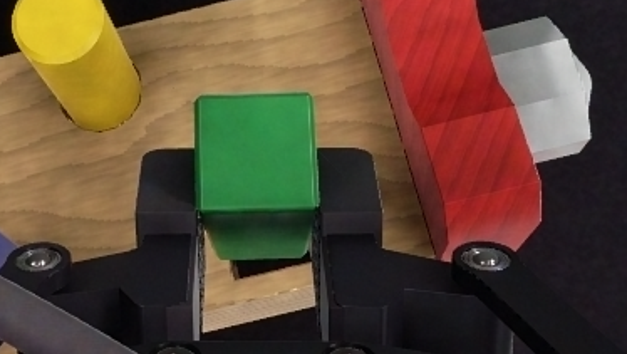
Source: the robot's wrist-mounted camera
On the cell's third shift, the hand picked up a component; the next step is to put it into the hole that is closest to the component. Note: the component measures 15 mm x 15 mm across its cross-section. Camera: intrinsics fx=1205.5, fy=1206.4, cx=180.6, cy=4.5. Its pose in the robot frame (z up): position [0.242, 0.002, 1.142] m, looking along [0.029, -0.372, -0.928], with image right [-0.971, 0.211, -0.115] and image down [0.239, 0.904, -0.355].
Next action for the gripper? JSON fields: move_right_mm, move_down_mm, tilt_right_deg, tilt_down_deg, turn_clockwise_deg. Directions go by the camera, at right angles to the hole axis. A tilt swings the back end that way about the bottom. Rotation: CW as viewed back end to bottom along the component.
{"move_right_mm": -0.3, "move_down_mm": -2.0, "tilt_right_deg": -3, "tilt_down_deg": -3, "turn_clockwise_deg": -12}
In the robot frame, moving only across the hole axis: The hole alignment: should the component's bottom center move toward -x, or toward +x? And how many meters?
0.000 m
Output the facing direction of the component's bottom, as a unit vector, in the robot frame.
[0.03, -0.06, -1.00]
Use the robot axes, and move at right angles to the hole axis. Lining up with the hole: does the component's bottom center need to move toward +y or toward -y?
-y
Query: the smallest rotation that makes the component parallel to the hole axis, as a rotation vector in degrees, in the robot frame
[4, 2, 0]
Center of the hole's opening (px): [264, 229]
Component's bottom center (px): [259, 213]
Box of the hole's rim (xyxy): [214, 178, 316, 280]
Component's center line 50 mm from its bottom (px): [255, 156]
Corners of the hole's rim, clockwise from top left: [214, 198], [295, 178], [316, 260], [233, 280]
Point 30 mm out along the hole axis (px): [255, 195]
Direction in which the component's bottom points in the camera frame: [0.07, 0.31, 0.95]
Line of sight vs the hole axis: 10.7°
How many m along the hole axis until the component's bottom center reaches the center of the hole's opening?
Can't tell exactly when looking along the axis: about 0.006 to 0.030 m. A side view would help.
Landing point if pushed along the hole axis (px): [266, 240]
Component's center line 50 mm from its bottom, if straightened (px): [237, 136]
